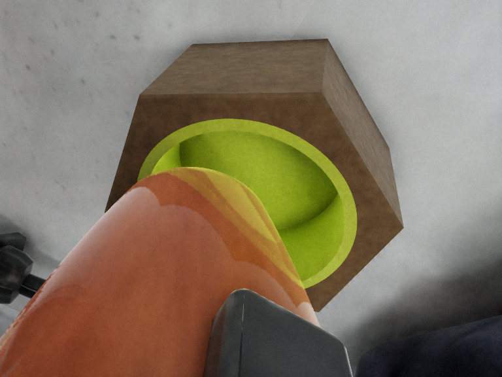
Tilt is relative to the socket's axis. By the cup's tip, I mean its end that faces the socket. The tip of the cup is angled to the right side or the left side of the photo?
It is angled to the left side.
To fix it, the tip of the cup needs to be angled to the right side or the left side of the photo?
It needs to be angled to the right side.
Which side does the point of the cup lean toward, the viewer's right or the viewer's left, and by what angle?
The viewer's left, 11.2°
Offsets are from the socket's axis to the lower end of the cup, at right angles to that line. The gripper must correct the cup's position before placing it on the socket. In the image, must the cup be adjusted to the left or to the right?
To the right
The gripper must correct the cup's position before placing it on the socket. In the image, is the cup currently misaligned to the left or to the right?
To the left
